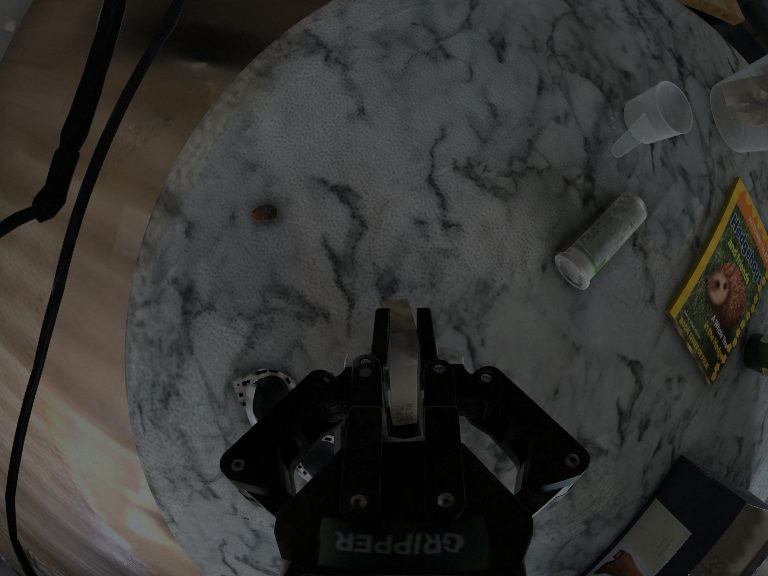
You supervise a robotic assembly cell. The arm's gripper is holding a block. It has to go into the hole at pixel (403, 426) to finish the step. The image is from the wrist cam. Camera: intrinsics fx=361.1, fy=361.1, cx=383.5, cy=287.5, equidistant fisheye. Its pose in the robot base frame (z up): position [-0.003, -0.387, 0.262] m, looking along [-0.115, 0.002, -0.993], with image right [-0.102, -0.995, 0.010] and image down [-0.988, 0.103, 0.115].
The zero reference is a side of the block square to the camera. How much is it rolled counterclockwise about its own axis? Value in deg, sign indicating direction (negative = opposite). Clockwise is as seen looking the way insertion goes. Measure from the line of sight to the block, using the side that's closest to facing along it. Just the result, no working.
4

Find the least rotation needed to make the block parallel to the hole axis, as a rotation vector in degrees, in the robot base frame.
[0, -1, 0]

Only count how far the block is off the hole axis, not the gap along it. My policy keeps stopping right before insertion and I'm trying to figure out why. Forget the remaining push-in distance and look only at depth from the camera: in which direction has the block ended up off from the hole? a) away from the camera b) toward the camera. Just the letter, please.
a

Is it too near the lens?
No

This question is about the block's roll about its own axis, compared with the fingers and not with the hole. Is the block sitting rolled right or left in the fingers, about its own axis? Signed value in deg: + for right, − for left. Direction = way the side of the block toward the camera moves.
8

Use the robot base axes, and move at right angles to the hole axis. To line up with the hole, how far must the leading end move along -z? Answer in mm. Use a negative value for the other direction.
-9.4

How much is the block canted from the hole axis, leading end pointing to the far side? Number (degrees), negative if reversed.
-1

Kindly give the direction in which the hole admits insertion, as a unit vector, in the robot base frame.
[-0.87, 0.00, -0.48]
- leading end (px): (402, 408)
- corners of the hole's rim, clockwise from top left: (388, 410), (413, 407), (419, 442), (391, 446)
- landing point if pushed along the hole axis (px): (402, 412)
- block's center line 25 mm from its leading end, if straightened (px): (400, 384)
